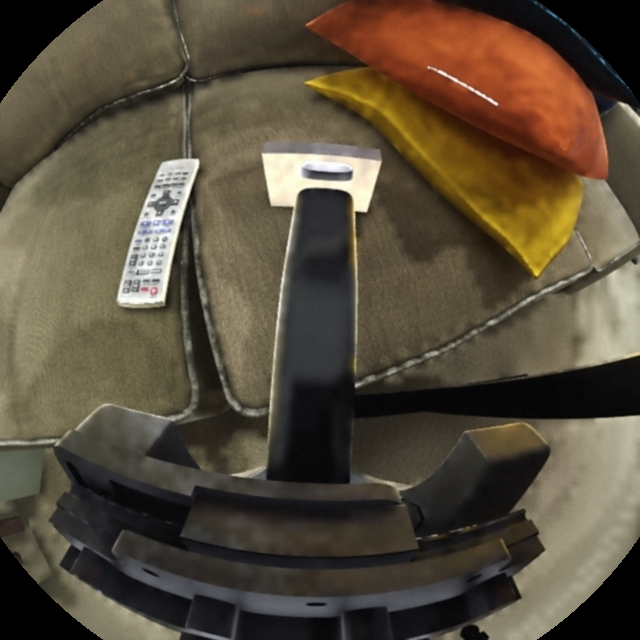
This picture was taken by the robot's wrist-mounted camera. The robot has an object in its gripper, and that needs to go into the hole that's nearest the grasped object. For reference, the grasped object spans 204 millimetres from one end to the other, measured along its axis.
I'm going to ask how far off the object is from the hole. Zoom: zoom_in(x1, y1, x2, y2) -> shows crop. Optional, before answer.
zoom_in(190, 70, 530, 410)
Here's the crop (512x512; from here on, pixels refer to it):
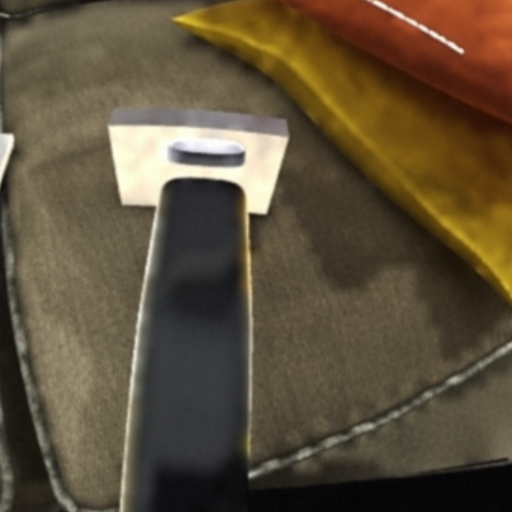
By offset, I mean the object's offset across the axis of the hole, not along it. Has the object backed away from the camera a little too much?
No
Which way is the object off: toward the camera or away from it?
Toward the camera, 7.4 mm.
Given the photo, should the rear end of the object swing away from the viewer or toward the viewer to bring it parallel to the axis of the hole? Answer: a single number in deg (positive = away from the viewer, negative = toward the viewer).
-1.5
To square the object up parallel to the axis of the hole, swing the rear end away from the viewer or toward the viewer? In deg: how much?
toward, 1.5°
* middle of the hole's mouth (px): [206, 153]
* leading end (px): [203, 187]
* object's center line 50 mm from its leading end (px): [198, 273]
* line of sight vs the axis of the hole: 42.2°
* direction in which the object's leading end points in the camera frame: [0.06, -0.97, 0.25]
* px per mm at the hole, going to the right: 1.8
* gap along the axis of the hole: 33.7 mm
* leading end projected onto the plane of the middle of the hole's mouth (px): [206, 143]
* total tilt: 1.5°
